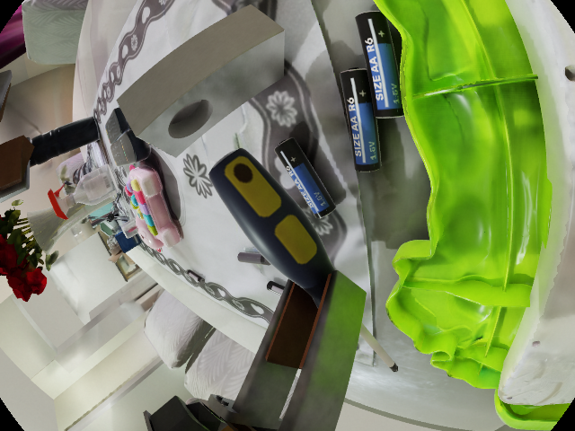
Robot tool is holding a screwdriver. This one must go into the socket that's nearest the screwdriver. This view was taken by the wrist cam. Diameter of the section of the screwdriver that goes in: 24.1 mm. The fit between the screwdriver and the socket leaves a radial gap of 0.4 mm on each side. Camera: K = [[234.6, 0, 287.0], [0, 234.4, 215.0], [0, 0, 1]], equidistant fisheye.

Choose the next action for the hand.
Swing the screwdriver's tail end 13.1 degrees towards the camera, pivoting on its leading end. Move the screwdriver 1 mm left and 7 mm towards the camera. Then slide it straight in.
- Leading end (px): (223, 158)
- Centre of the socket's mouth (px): (191, 119)
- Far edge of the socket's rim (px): (198, 129)
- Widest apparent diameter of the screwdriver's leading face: 43 px
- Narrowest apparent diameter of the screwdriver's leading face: 5 px
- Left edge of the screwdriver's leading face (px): (206, 172)
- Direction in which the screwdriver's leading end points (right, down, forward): [-0.60, -0.77, -0.24]
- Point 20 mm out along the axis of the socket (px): (213, 149)
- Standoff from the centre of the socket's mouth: 24 mm
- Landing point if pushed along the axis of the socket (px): (196, 124)
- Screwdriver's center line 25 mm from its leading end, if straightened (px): (255, 199)
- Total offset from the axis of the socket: 7 mm
